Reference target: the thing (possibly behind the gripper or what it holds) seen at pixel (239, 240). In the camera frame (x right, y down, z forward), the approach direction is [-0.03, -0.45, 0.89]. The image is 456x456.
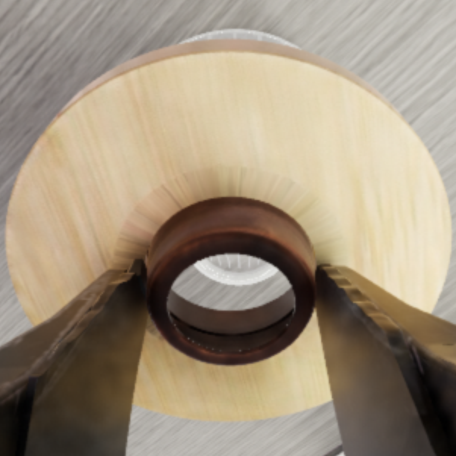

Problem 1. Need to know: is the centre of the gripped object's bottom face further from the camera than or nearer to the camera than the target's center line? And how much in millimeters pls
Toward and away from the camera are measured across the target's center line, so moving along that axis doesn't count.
Nearer, 0.1 mm
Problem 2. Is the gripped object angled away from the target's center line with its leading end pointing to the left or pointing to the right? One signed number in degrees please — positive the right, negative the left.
0
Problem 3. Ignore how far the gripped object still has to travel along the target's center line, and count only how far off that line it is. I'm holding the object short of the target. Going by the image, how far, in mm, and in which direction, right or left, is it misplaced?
2.7 mm, left
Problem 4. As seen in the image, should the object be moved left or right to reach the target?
Right
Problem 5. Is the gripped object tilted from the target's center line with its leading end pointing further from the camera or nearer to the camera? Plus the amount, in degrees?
Nearer, 2°
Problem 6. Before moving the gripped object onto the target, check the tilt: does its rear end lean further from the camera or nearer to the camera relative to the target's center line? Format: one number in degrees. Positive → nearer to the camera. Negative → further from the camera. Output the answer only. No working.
-2
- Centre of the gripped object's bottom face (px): (230, 247)
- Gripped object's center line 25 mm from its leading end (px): (231, 301)
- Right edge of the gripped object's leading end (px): (434, 241)
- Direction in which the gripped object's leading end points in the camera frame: [-0.03, -0.48, 0.88]
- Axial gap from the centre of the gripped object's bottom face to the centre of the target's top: 3.9 mm
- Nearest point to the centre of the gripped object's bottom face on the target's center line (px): (239, 247)
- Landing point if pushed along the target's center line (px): (230, 240)
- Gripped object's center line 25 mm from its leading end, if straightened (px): (231, 298)
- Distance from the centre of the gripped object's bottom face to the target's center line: 2.7 mm
